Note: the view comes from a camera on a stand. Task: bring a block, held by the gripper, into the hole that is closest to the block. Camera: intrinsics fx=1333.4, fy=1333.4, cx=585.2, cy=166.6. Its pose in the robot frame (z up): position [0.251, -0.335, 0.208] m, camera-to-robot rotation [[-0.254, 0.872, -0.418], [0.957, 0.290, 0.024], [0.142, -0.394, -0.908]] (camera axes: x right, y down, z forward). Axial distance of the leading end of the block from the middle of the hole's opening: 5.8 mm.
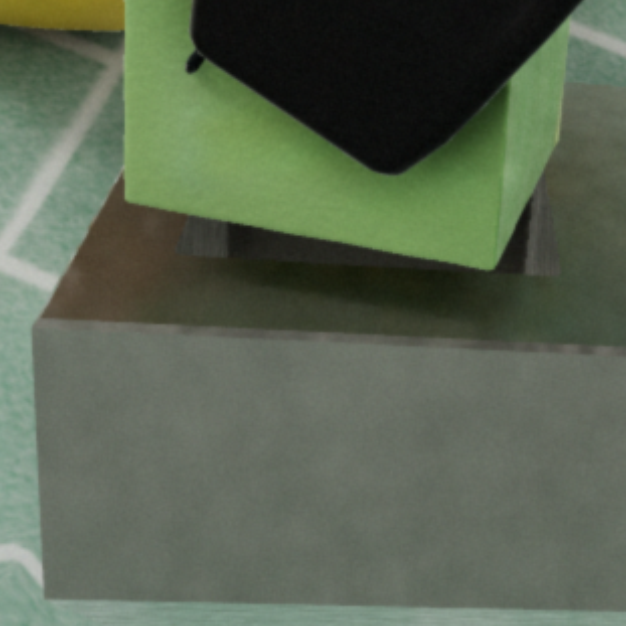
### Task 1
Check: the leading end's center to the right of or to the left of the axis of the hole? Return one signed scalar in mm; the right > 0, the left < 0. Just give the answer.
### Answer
-2
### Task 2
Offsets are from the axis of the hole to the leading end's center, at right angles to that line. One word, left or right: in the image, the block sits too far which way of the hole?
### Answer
left
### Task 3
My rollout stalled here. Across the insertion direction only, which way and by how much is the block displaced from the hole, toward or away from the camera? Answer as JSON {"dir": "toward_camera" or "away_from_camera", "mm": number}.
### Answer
{"dir": "toward_camera", "mm": 10}
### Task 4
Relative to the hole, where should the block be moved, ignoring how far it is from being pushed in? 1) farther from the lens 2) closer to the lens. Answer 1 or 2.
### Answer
1
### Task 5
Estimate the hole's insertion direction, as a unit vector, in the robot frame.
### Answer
[0.68, 0.17, -0.72]
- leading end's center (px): (363, 175)
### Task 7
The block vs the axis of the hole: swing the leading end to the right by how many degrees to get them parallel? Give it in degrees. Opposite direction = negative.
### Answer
0
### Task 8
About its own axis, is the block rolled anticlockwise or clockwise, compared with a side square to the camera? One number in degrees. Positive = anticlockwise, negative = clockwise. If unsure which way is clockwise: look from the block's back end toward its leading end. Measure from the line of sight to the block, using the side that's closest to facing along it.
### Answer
-15
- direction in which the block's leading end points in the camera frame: [-0.12, 0.93, 0.35]
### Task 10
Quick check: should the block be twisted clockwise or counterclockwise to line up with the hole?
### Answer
counterclockwise
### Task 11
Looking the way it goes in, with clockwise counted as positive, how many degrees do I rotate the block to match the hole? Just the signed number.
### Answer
-14
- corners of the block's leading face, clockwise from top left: (121, 210), (261, 99), (558, 147), (496, 274)
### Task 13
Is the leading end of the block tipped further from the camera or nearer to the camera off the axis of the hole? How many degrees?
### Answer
1 degree nearer
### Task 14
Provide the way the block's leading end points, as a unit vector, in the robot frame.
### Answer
[0.69, 0.16, -0.70]
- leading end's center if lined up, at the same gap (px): (383, 139)
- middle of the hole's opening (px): (380, 188)
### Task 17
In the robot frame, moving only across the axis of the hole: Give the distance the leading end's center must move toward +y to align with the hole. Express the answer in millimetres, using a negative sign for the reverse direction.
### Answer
0
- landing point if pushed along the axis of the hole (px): (360, 227)
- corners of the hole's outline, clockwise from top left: (229, 116), (538, 137), (564, 277), (172, 255)
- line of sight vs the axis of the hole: 66 degrees
